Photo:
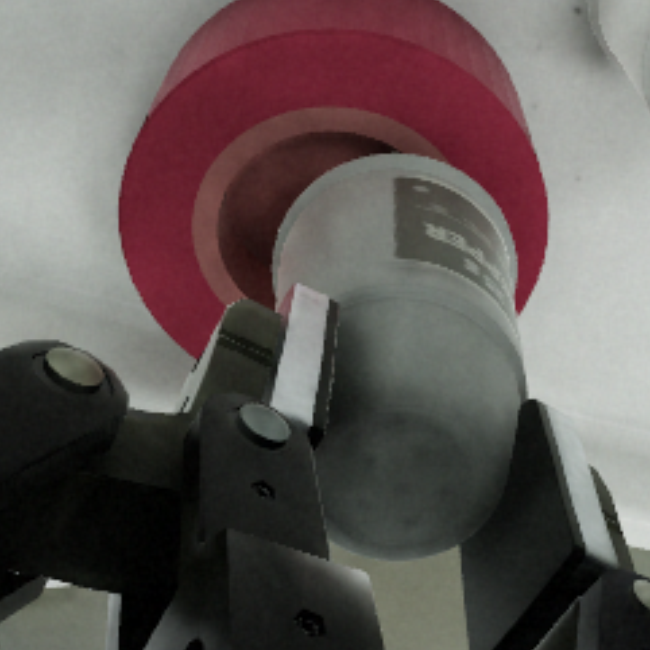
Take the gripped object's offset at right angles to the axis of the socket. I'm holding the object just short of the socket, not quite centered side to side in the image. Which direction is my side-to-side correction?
Leftward.

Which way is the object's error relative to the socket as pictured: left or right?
Right

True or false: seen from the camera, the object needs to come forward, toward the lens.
False

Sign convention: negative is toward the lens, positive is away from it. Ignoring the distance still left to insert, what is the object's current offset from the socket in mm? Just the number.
-2.9

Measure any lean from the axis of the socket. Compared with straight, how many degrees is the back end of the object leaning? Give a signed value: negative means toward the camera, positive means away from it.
-10°
